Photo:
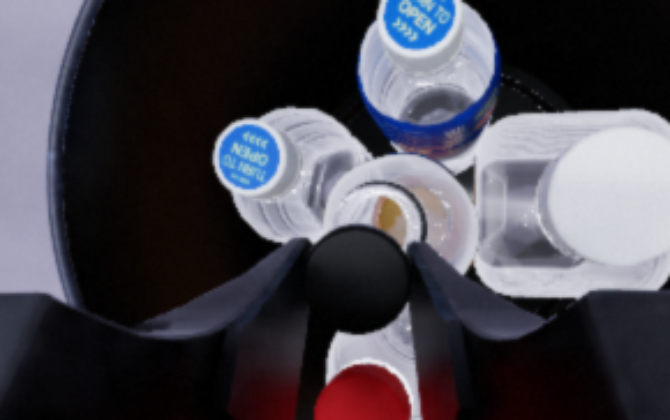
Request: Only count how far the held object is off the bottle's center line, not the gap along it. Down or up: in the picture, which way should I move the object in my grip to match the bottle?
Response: up
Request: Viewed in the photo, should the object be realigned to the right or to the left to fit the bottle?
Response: Right
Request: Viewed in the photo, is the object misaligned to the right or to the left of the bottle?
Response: Left
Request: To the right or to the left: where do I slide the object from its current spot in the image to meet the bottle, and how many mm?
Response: To the right, 3 mm
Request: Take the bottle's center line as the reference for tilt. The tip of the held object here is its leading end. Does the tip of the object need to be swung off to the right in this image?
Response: Yes.
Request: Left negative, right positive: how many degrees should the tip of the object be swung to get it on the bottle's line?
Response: 12°
